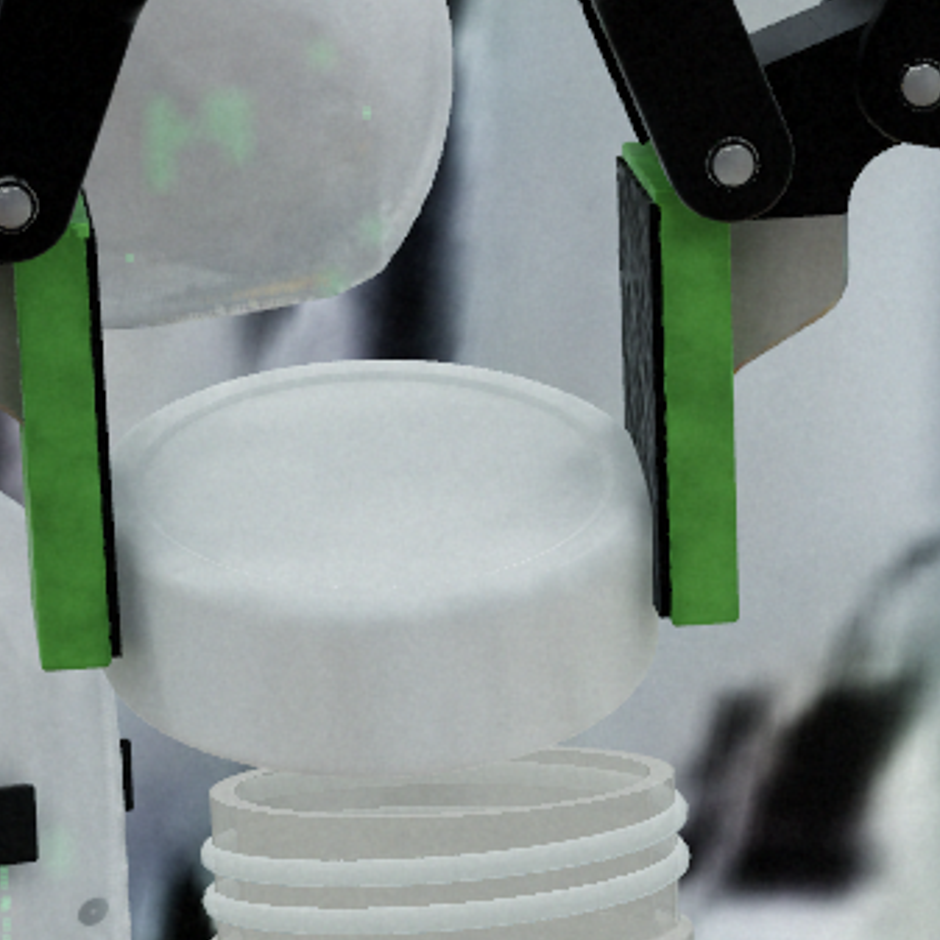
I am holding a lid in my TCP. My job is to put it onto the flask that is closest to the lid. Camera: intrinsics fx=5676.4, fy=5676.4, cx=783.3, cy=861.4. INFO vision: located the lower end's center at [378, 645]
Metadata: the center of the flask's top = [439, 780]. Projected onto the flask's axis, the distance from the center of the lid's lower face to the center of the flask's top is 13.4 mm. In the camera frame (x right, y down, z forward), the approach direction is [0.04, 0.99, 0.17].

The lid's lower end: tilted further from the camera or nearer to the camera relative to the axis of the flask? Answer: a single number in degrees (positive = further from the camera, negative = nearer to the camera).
21
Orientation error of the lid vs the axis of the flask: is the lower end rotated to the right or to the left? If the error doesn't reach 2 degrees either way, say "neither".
neither
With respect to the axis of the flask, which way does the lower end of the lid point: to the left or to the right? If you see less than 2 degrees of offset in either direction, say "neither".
neither
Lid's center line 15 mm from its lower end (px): [375, 508]
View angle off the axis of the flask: 81 degrees
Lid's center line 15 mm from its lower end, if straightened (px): [371, 492]
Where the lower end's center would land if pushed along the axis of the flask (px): [385, 781]
